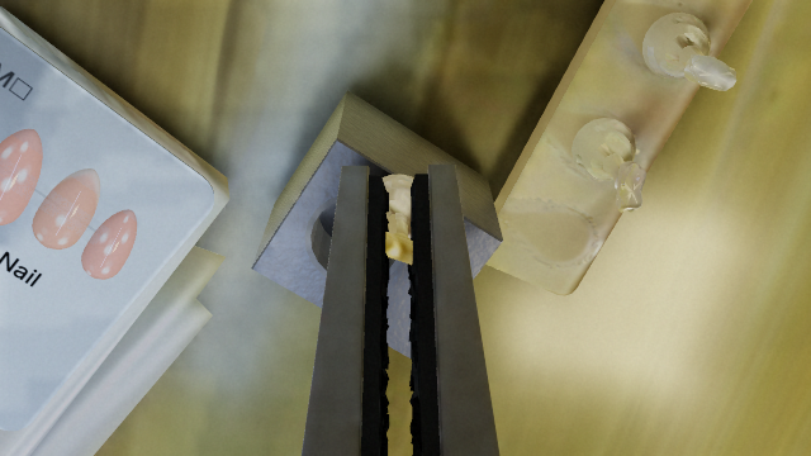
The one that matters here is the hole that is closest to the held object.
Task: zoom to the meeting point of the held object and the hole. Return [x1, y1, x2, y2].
[200, 90, 520, 410]
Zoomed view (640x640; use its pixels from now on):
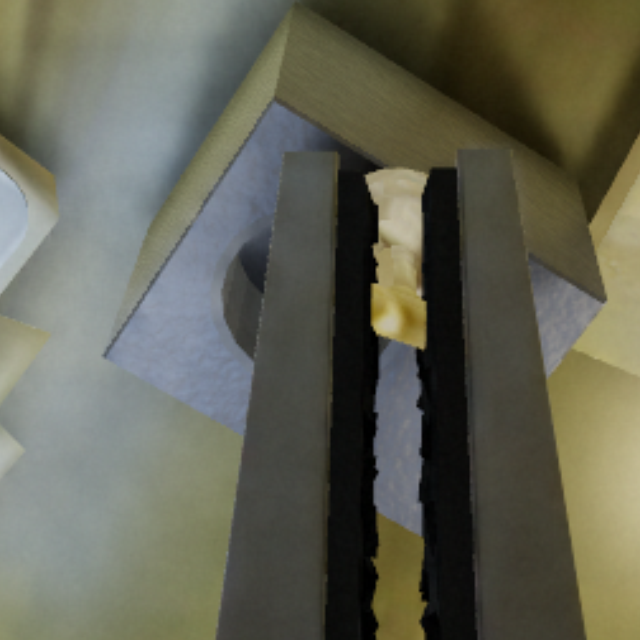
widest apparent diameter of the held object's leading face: 144 px
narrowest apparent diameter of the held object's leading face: 136 px
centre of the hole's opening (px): (312,301)
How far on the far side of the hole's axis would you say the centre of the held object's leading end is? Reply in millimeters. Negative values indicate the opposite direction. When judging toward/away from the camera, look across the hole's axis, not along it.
-7
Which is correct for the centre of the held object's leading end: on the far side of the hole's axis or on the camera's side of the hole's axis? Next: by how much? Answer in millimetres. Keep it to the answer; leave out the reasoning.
7 mm to the camera's side
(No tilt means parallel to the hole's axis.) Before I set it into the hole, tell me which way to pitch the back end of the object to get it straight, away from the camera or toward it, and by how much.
Away from the camera by 6°
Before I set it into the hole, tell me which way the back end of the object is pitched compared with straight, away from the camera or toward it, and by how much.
Toward the camera by 6°
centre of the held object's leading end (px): (396,236)
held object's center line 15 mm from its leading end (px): (397,292)
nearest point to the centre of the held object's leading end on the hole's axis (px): (311,305)
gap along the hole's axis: 1 mm
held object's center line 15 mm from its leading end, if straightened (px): (395,310)
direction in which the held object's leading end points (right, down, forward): [-0.01, -0.30, 0.95]
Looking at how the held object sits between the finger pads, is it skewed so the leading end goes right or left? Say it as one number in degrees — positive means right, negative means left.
0
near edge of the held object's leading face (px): (401,166)
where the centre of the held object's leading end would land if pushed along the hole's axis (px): (396,232)
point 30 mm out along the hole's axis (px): (291,474)
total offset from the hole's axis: 10 mm
